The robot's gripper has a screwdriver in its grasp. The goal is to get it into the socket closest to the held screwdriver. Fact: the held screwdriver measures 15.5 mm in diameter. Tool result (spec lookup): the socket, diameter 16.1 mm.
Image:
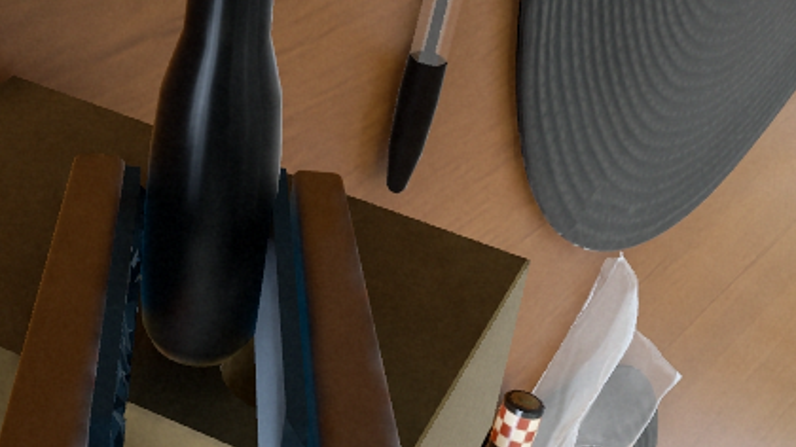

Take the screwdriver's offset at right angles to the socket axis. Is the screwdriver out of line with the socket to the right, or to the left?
left
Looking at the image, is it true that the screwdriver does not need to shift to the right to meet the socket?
No
